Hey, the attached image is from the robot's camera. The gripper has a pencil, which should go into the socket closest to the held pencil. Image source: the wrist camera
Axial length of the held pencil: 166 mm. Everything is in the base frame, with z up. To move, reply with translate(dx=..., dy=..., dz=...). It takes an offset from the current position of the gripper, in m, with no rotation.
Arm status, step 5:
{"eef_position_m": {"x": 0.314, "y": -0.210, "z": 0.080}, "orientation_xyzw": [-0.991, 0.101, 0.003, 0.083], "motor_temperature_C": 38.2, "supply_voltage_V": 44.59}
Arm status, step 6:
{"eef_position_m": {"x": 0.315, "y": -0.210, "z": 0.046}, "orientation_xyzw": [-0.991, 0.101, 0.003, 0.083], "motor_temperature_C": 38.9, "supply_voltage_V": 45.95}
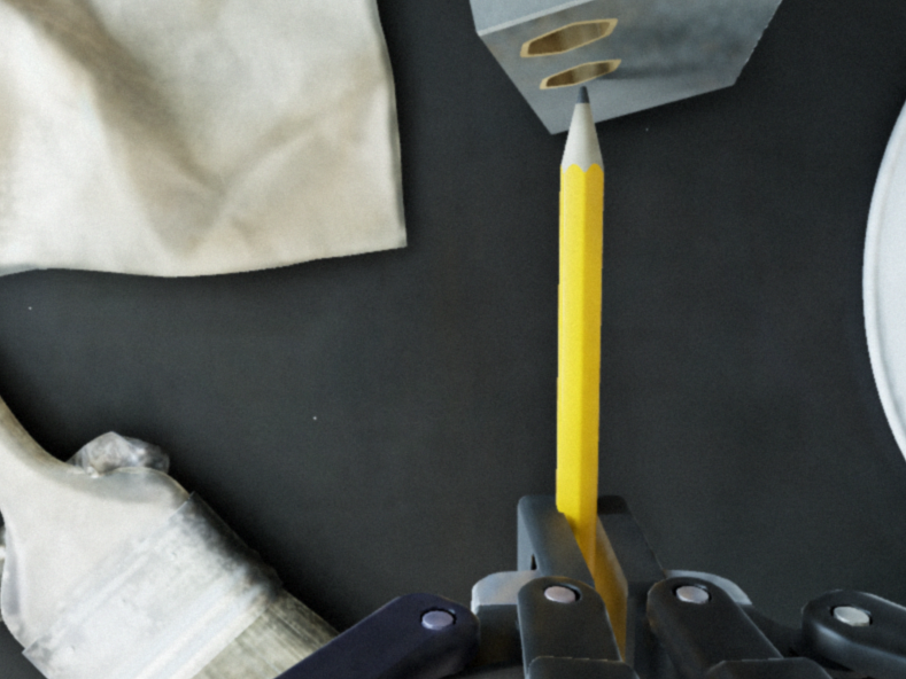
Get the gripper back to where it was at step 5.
translate(dx=-0.001, dy=0.000, dz=0.034)
